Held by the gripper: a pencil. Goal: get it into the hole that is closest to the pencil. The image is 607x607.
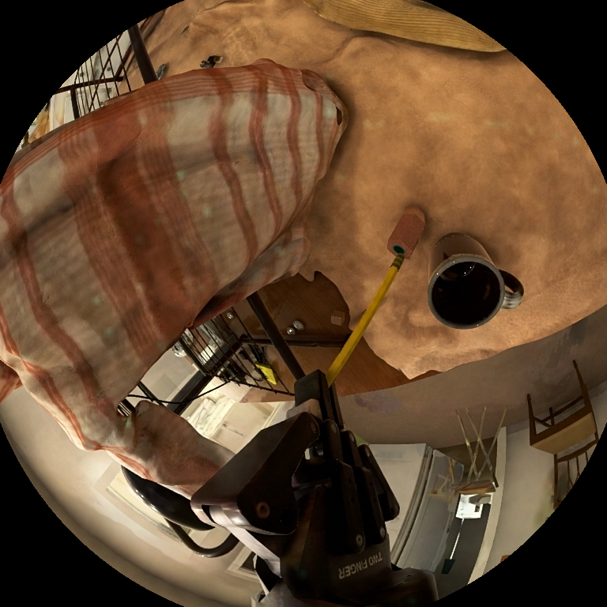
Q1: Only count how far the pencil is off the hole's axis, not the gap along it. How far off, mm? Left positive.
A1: -4.3 mm
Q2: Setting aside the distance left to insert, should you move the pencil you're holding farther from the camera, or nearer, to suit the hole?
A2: Farther
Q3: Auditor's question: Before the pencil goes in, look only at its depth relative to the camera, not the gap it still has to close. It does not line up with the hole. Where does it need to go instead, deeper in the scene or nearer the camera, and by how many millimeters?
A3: Deeper in the scene, 9.4 mm
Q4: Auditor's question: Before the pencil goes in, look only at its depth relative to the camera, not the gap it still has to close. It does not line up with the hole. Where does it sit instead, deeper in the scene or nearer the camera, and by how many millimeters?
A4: Nearer the camera, 9.4 mm
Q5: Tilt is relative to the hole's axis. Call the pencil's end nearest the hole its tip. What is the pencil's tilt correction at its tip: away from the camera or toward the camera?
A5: The tip needs 8.8° toward the camera.
